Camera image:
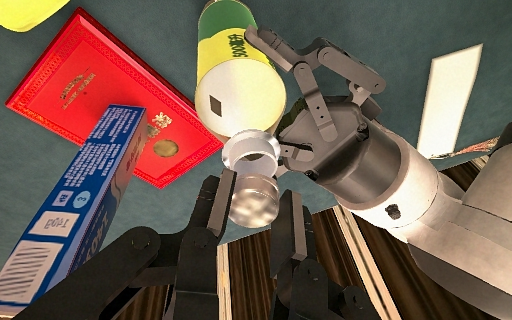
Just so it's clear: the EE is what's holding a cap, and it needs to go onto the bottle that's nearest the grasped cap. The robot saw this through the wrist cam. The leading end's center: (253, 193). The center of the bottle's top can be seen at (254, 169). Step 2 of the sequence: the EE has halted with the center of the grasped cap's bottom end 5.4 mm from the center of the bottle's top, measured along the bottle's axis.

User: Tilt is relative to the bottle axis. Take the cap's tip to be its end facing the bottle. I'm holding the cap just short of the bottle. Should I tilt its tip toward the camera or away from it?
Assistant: Toward the camera.

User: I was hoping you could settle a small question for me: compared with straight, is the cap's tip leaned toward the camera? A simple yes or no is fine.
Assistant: No

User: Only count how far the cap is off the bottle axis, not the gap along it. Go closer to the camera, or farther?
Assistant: Closer.

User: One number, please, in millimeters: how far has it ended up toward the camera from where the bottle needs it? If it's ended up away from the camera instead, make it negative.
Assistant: -12.6 mm

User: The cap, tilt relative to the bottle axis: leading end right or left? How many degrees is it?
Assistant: right, 9 degrees

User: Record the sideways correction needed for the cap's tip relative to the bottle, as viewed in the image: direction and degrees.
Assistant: Left, 9°

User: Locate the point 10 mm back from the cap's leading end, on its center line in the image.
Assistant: (252, 206)

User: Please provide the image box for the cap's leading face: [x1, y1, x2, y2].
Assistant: [226, 172, 279, 212]

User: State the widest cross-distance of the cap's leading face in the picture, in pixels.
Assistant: 53 px

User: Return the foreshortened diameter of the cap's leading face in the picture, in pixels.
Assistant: 39 px

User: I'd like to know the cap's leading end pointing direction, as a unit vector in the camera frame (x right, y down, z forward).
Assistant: [0.04, -0.57, 0.82]

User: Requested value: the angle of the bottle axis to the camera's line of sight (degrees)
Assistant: 47 degrees

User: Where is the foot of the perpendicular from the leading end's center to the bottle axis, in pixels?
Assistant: (255, 177)

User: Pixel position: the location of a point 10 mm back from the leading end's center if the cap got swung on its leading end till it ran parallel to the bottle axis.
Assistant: (255, 208)

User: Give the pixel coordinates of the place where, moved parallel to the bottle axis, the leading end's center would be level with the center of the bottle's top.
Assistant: (251, 185)
